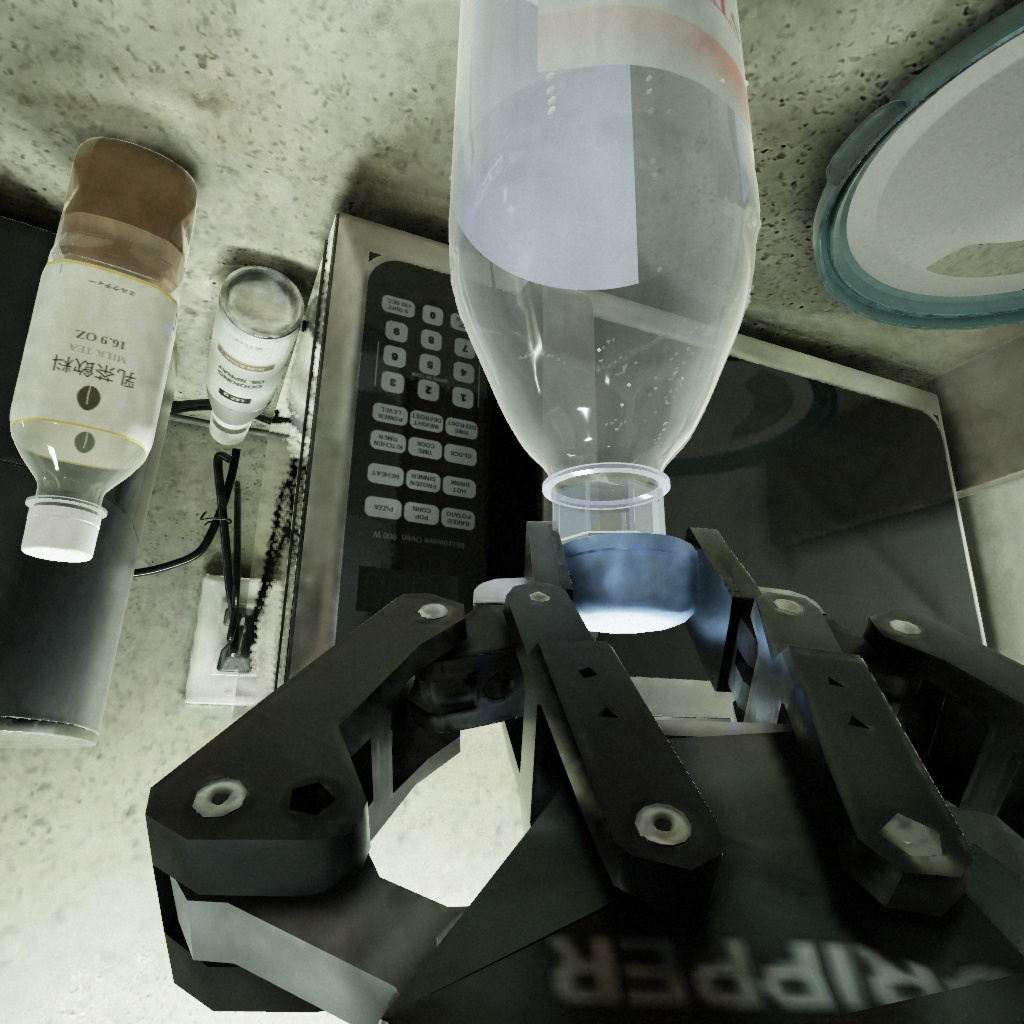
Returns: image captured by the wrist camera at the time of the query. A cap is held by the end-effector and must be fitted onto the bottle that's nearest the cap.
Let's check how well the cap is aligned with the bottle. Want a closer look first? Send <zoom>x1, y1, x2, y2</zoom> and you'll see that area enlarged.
<zoom>530, 470, 770, 710</zoom>
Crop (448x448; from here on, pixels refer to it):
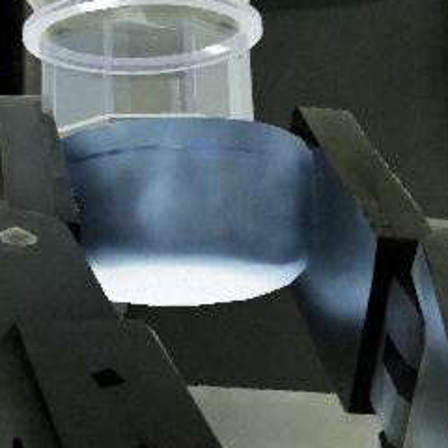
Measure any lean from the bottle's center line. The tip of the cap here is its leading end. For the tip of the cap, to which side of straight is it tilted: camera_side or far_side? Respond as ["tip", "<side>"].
["tip", "far_side"]
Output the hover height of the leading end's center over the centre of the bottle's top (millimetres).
2
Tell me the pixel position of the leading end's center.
(173, 155)
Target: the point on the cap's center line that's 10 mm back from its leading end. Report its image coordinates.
(176, 234)
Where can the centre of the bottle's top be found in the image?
(146, 143)
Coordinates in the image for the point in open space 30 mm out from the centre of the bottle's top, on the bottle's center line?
(152, 390)
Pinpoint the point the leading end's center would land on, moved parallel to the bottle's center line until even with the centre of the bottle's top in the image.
(173, 143)
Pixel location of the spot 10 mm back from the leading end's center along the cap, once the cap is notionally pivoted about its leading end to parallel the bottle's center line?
(176, 235)
